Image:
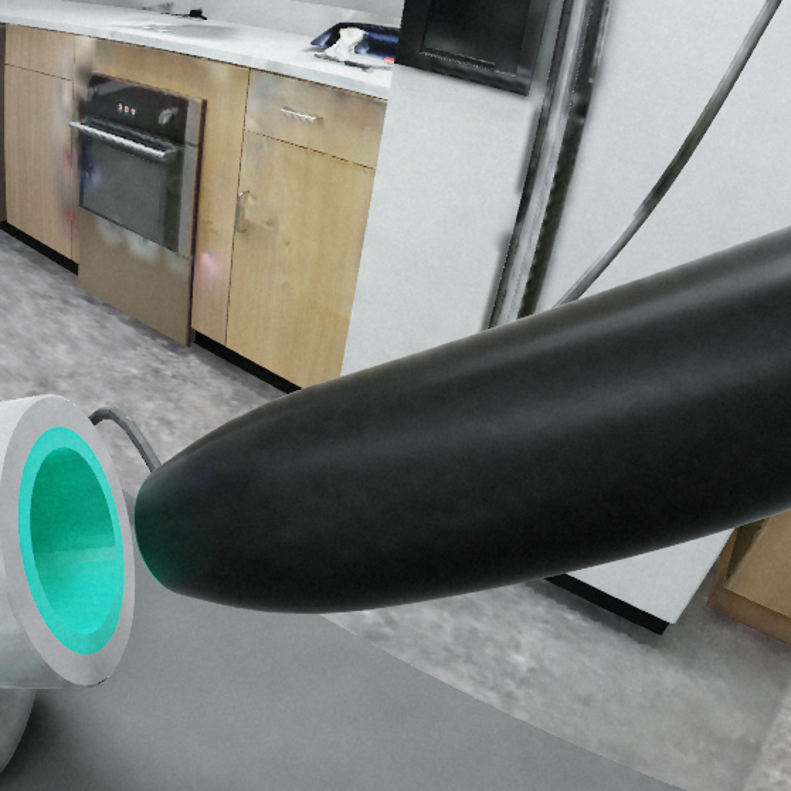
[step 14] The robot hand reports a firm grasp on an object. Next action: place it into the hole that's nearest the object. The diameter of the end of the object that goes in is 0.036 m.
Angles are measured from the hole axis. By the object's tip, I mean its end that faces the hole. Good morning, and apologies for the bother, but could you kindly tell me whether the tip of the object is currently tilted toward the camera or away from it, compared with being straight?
Away

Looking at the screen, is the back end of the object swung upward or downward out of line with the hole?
upward
